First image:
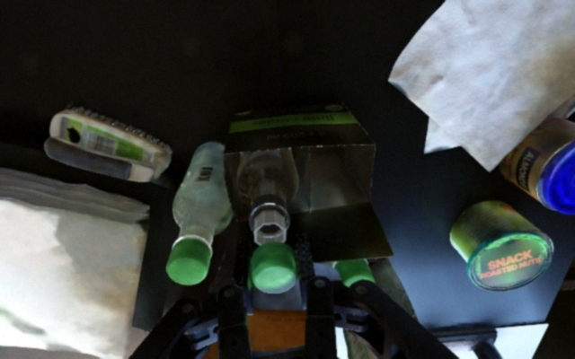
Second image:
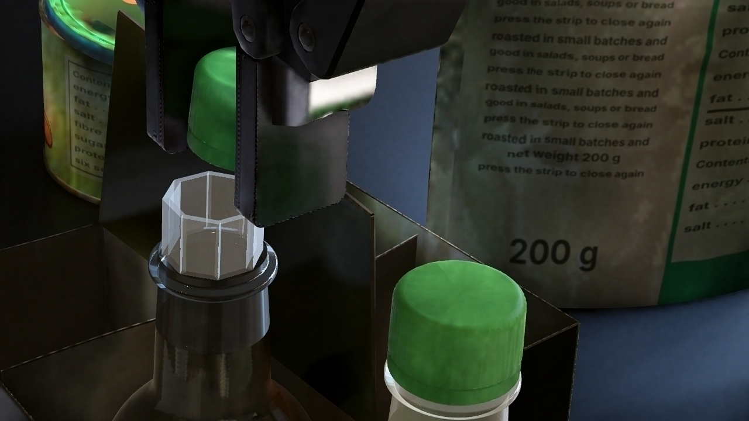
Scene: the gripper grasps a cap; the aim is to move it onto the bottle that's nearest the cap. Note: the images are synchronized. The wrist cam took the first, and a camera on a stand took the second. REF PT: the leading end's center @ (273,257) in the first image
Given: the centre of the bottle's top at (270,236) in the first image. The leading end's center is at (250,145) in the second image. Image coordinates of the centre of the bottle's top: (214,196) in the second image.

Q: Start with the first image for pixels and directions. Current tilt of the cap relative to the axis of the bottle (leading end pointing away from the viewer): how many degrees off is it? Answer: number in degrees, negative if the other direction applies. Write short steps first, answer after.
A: If it were straight, the cap would be seen about 41° from end-on
It's seen about 47° from end-on
Its back end leans 47 - 41 = 6° away from the viewer, so its leading end points toward the viewer
Answer: -6
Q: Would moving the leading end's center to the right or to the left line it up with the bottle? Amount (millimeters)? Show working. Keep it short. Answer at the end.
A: Leading end at (273,257), bottle at (270,236)
Gap along the axis ≈ 8.6 mm
Pushed straight on, it lands at (273,247)
Its miss has a component of 2.6 px to the right
Scale that way ≈ 1.64 px/mm
Offset = 2.6 / 1.64 = 1.6 mm
Answer: left, 1.6 mm
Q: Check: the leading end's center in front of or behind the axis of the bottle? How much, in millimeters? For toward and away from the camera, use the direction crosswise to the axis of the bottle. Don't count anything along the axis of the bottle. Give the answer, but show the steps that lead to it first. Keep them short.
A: The first image: leading end at (273,257), bottle at (270,236)
The second image: leading end at (250,145), bottle at (214,196)
Let g be the gap along the axis, d the offset away from the first image's camera, and s the offset to the right in the first image
s ≈ 1.6 mm
In the first image it looks 12.5 mm out along the axis: 0.61 g + 0.79 d - 0.01 s = 12.5
In the second image it looks 7.1 mm across the axis (right is positive): 0.86 d - 0.5 s = 7.1
Solving: g = 8.6 mm, d = 9.2 mm
Answer: behind, 9.2 mm
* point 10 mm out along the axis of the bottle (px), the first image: (270,246)
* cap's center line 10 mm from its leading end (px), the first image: (274,270)
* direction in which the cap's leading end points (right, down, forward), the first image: [-0.08, -0.55, 0.83]
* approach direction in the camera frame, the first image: [-0.08, -0.46, 0.88]
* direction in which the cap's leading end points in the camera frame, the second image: [-0.14, 0.88, 0.46]
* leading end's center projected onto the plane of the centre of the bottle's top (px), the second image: (249,182)
